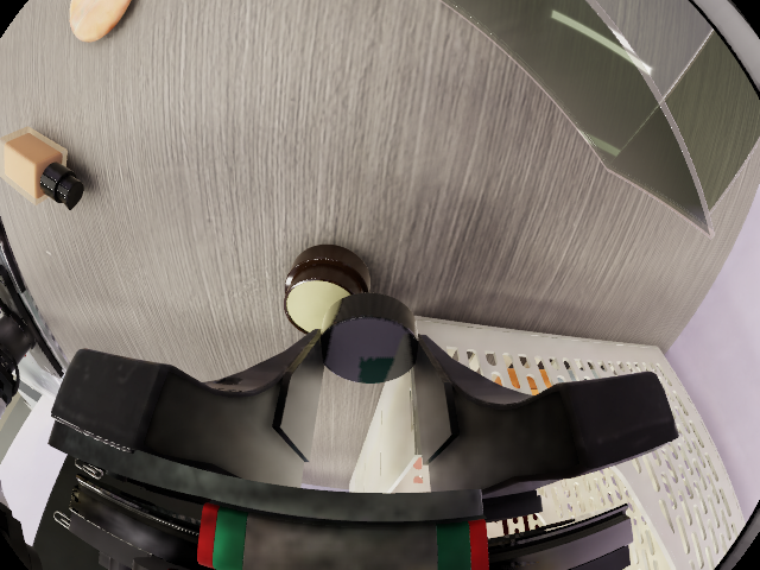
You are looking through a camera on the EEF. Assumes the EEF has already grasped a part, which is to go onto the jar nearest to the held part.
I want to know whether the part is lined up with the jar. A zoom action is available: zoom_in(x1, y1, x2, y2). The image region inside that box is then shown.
zoom_in(230, 70, 560, 400)
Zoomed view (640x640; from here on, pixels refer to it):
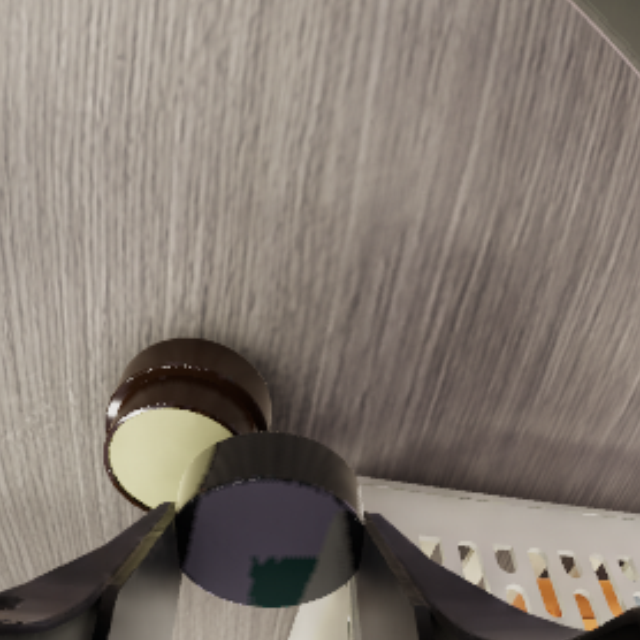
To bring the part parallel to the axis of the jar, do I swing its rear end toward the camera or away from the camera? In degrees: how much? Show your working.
Leading end at x=269, y=503
10 mm back along its center line: x=268, y=533
If it were straight, that would be at x=267, y=532
The difference has a component of 0.3 px away from the camera
At about 2.94 px/mm, that's 0.3 / 2.94 = 0.1 mm
Its rear end leans asin(0.1 / 10) = 1° that way, so its leading end points toward the camera
=> toward, 1°
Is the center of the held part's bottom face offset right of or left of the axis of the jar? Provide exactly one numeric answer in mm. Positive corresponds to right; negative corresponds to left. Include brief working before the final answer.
Leading end at x=269, y=503, jar at x=177, y=468
Gap along the axis ≈ 8.6 mm
Pushed straight on, it lands at x=271, y=480
Its miss has a component of 95.0 px right
Scale that way ≈ 3.9 px/mm
Offset = 95.0 / 3.9 = 24.4 mm
=> 24.4
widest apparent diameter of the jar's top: 155 px
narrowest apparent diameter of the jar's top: 116 px
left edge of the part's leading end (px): x=179, y=489
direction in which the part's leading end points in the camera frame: [0.00, -0.59, 0.81]
